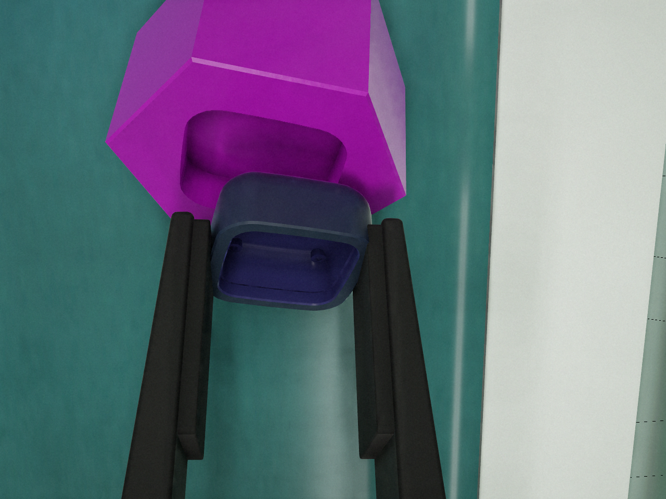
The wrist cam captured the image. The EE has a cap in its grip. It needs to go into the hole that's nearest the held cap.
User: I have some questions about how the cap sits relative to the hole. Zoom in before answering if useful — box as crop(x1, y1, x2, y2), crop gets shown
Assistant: crop(100, 50, 480, 430)
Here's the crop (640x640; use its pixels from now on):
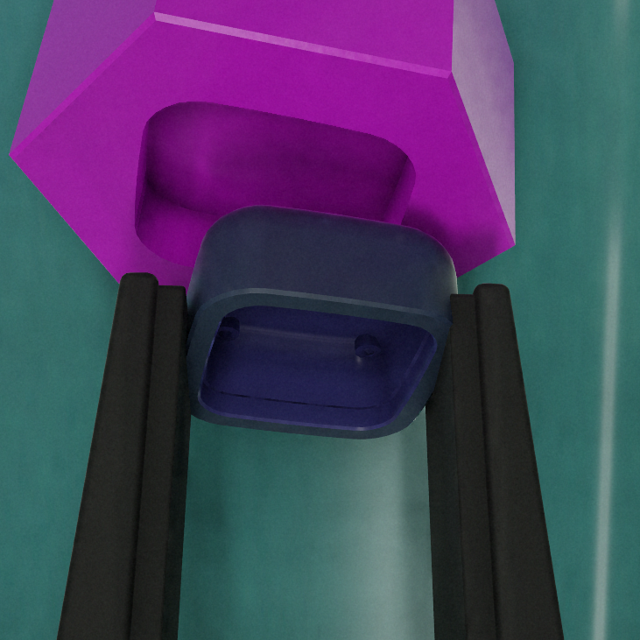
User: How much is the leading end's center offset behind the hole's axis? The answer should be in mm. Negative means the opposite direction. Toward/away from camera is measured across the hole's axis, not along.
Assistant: +8
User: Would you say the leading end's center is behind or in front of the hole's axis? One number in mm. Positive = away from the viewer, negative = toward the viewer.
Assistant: +8
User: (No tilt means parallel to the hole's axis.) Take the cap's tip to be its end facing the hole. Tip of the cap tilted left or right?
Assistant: Left
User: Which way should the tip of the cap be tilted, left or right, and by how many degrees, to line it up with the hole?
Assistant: Right, 5 degrees
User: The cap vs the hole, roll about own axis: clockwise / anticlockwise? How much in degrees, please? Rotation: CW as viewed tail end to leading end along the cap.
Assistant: 3° clockwise
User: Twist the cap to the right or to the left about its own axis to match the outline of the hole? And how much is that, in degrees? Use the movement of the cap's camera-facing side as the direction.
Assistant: 3° left
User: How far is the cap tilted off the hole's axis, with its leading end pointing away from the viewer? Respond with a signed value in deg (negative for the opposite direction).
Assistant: +1
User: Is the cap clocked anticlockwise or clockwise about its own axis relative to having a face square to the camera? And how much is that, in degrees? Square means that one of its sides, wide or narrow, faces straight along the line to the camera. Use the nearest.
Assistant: 12° clockwise
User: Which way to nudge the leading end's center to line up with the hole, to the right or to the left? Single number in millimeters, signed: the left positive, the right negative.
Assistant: +6
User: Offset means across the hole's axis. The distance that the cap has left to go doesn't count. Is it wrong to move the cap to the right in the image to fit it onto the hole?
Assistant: Yes
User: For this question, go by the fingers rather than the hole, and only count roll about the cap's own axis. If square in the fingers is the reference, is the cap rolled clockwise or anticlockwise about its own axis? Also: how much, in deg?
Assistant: 10° clockwise
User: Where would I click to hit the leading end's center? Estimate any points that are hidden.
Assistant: (314, 270)
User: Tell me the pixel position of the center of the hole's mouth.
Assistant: (270, 205)
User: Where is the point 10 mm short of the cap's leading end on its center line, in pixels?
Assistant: (314, 336)
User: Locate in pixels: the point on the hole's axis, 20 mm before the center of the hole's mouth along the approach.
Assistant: (251, 343)
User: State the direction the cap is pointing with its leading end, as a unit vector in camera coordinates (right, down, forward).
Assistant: [-0.03, -0.84, 0.54]
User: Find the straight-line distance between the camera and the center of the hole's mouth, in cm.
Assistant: 14.7 cm
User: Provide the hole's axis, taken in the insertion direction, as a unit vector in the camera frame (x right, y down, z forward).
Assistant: [0.05, -0.84, 0.54]
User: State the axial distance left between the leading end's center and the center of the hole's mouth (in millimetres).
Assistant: 3
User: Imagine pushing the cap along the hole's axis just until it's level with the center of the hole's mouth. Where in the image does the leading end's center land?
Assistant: (316, 252)
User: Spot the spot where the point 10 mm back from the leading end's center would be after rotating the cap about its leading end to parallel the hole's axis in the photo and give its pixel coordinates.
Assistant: (307, 336)
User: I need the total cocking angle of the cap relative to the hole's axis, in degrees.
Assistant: 5
